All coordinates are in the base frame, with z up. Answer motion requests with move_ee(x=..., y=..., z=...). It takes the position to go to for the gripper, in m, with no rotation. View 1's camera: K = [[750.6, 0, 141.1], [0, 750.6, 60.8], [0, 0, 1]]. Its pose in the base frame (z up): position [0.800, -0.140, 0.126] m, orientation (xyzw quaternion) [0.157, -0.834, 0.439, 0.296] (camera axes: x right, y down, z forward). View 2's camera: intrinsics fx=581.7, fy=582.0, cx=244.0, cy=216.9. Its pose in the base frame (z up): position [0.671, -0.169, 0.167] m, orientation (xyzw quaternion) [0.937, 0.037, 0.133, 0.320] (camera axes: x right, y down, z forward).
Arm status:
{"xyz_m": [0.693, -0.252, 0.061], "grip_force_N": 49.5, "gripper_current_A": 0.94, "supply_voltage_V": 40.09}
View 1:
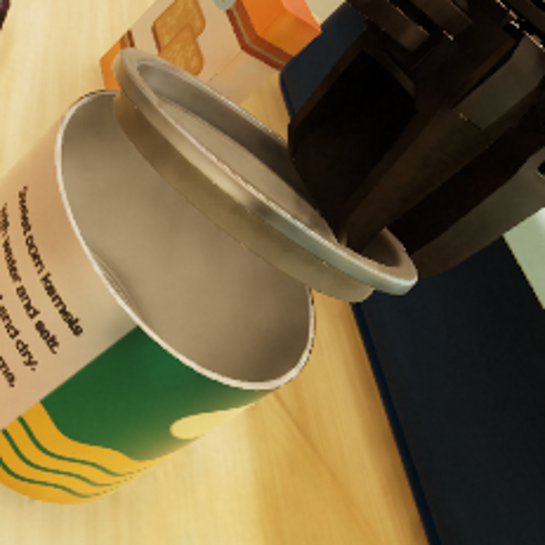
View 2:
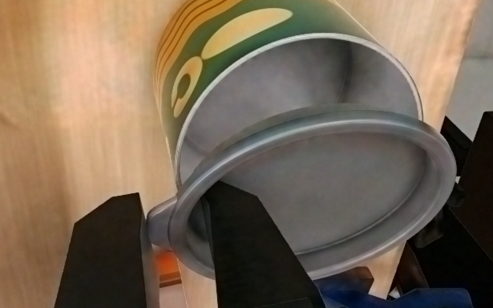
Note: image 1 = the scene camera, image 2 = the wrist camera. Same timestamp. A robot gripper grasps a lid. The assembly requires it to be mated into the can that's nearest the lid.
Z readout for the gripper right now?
0.061
